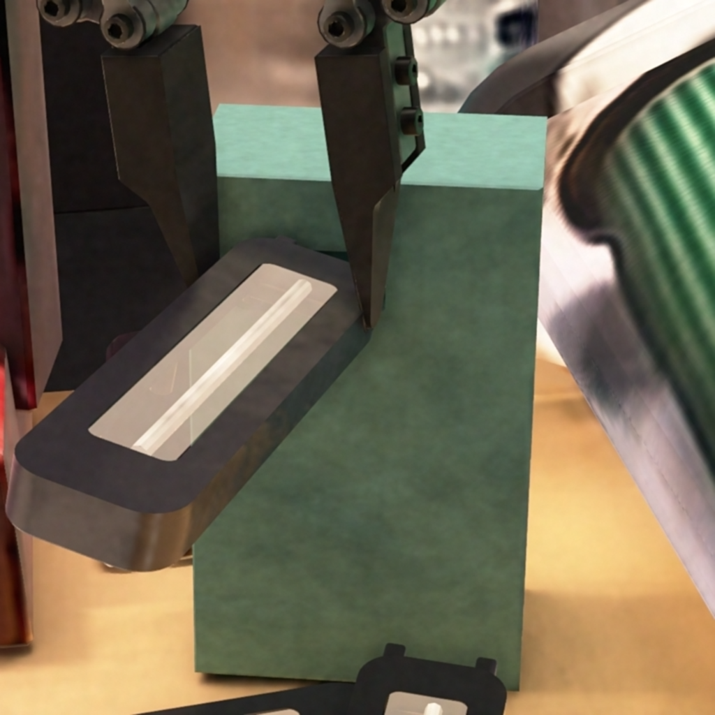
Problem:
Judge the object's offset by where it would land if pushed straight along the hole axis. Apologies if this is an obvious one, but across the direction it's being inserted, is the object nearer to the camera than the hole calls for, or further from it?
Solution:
nearer
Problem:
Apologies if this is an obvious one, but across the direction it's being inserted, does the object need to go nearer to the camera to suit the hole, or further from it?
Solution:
further
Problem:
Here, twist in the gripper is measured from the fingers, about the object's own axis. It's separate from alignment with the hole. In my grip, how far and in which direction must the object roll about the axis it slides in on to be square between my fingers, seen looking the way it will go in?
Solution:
18° counterclockwise
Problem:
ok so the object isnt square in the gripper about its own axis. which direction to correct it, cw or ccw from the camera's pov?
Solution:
ccw
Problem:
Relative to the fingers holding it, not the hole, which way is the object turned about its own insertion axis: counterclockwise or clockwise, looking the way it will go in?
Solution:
Clockwise
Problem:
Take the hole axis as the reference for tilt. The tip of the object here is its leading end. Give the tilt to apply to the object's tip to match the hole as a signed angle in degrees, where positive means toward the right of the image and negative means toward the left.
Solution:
-13°
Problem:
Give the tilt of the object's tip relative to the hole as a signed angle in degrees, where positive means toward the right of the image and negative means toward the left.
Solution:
+13°
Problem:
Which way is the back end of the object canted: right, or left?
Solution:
It's canted left.
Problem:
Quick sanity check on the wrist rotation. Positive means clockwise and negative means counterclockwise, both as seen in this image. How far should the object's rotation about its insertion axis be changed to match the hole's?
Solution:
-11°
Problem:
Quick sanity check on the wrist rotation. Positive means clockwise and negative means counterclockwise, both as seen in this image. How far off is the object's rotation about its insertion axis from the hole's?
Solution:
11°
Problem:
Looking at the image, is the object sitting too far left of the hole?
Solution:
No
